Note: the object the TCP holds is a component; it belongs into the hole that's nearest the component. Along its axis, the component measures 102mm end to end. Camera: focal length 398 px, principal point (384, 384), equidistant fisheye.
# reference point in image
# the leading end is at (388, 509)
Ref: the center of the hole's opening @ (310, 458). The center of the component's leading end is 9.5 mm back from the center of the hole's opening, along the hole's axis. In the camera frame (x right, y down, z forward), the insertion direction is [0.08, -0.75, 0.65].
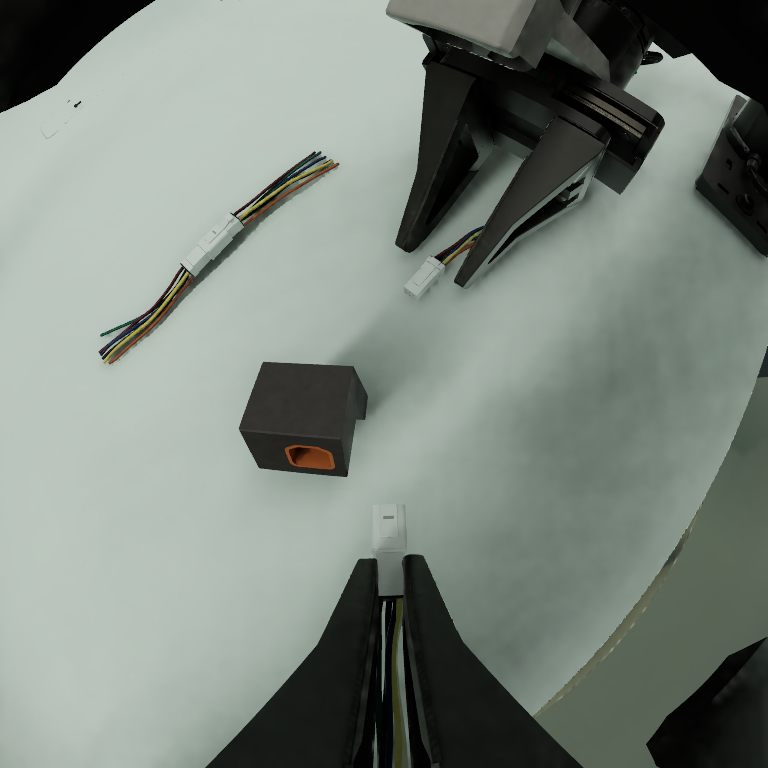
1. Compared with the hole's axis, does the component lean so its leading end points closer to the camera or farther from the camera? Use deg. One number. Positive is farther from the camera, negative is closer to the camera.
0
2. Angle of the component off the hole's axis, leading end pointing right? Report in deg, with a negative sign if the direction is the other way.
-6
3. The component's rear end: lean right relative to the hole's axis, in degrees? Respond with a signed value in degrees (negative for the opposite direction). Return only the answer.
6
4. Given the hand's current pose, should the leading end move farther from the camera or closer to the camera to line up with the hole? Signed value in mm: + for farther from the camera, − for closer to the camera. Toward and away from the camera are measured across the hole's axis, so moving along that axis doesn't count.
-6.4
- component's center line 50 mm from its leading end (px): (394, 684)
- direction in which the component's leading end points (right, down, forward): [-0.03, -0.77, 0.64]
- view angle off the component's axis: 68 degrees
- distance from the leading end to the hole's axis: 25.2 mm
